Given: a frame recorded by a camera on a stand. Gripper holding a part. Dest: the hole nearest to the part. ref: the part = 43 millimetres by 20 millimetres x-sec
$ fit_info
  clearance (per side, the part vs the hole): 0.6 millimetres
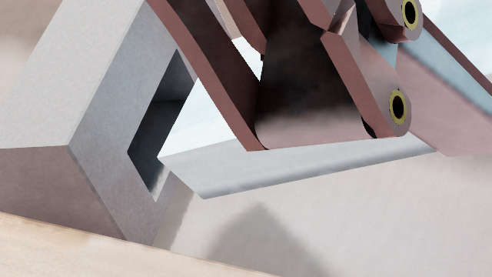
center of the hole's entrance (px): x=166, y=123
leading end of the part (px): x=208, y=121
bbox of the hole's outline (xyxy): [126, 47, 201, 202]
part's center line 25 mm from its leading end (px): x=267, y=105
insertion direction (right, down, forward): [-0.90, 0.05, 0.44]
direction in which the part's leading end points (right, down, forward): [-0.68, 0.17, 0.72]
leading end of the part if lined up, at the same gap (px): x=209, y=121
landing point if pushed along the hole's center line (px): x=165, y=124
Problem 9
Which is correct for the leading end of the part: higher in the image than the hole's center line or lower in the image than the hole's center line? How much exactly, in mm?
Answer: lower, 0.1 mm
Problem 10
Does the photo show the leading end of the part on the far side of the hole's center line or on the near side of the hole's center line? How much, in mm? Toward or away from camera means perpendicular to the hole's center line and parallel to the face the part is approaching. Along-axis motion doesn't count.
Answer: near side, 0.5 mm
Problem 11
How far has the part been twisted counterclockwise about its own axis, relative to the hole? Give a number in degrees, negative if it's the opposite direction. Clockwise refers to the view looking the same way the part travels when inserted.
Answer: 4
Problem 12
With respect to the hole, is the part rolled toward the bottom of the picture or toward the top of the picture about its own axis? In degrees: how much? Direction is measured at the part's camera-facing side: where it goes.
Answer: down, 4°
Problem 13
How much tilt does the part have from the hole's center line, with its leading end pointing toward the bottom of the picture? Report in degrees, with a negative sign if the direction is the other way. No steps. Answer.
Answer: 8
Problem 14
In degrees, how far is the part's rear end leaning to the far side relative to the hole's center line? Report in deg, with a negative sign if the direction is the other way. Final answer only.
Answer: -20
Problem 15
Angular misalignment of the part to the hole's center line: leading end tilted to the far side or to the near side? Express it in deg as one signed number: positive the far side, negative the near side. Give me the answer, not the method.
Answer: 20
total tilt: 22°
